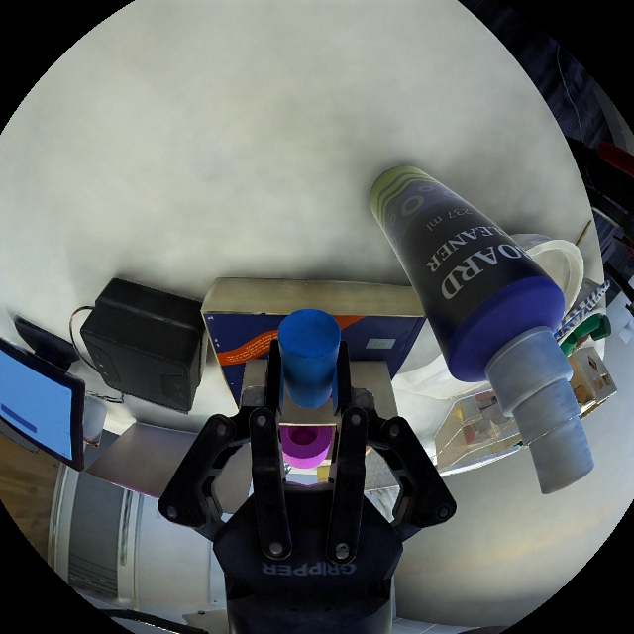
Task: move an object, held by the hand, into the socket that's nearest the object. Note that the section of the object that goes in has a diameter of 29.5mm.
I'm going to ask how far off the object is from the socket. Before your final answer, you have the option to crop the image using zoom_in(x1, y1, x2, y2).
zoom_in(190, 290, 390, 490)
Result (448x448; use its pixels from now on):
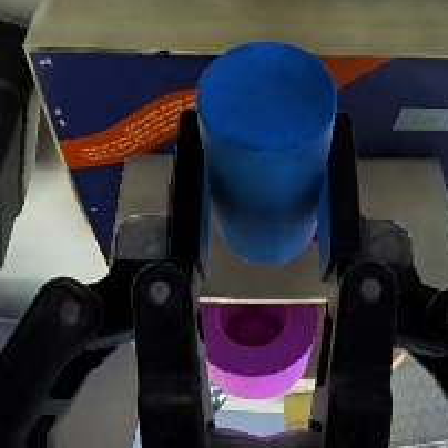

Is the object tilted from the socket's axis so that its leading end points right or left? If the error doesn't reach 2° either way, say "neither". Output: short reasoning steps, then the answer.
Leading end at (267, 218)
50 mm back along its center line: (265, 119)
If it were straight, that would be at (268, 109)
The difference has a component of 3.2 px left
At about 4.57 px/mm, that's 3.2 / 4.57 = 0.7 mm
Its rear end leans asin(0.7 / 50) = 1° that way, so its leading end points right
So: neither

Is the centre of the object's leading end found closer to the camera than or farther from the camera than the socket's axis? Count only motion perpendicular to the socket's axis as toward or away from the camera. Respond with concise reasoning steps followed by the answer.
Leading end at (267, 218), socket at (252, 314)
Gap along the axis ≈ 101.9 mm
Pushed straight in, it lands at (265, 324)
Its miss has a component of 10.0 px closer to the camera
Scale that way ≈ 2.05 px/mm
Offset = 10.0 / 2.05 = 4.9 mm
So: closer

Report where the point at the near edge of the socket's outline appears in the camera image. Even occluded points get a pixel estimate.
(253, 347)

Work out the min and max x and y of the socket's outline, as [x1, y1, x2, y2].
[218, 284, 287, 346]

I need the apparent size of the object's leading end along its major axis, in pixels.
100 px

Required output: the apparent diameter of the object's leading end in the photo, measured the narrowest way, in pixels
90 px

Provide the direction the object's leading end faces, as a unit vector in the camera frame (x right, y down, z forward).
[-0.02, 0.66, 0.75]

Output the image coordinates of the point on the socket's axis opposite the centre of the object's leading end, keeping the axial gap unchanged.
(247, 204)
